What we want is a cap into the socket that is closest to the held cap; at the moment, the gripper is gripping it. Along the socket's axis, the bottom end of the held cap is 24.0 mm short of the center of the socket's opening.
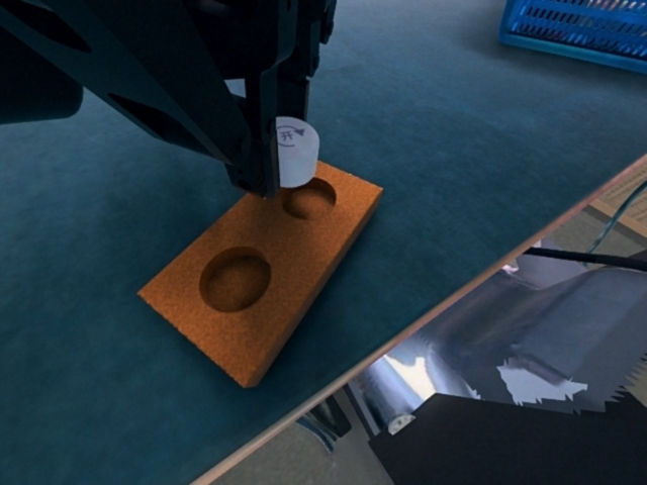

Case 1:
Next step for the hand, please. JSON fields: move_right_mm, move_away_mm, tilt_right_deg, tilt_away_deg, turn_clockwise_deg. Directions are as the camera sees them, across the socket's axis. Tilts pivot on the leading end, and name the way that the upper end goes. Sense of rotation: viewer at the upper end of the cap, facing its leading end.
{"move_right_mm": 9.7, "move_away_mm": -2.4, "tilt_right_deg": -7, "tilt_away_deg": 4, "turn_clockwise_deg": 0}
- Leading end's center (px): [287, 165]
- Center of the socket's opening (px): [308, 196]
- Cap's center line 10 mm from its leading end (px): [287, 150]
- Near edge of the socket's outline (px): [311, 219]
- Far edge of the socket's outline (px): [305, 177]
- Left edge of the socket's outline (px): [279, 200]
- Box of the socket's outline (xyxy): [279, 176, 336, 219]
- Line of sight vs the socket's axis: 43 degrees
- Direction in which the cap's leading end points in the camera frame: [-0.14, 0.46, 0.88]
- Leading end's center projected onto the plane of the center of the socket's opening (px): [292, 195]
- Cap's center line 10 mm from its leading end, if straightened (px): [284, 149]
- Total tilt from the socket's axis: 9 degrees
